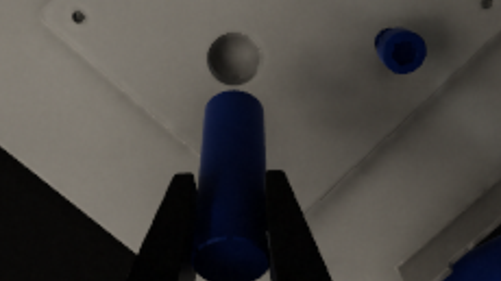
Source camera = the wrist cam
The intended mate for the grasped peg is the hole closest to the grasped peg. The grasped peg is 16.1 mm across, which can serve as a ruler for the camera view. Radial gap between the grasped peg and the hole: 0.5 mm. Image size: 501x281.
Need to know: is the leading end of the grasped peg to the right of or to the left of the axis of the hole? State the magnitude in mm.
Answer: right, 1 mm
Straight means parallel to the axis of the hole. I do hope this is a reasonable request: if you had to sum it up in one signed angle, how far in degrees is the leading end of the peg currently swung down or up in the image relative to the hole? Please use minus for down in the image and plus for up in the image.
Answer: +21°
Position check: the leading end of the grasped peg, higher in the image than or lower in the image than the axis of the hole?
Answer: lower
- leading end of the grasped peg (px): [234, 113]
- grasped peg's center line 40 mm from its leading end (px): [231, 229]
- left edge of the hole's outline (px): [207, 59]
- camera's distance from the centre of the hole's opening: 18.5 cm
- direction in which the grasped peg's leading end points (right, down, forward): [0.00, -0.62, 0.79]
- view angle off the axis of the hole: 12°
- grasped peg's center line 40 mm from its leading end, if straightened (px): [229, 171]
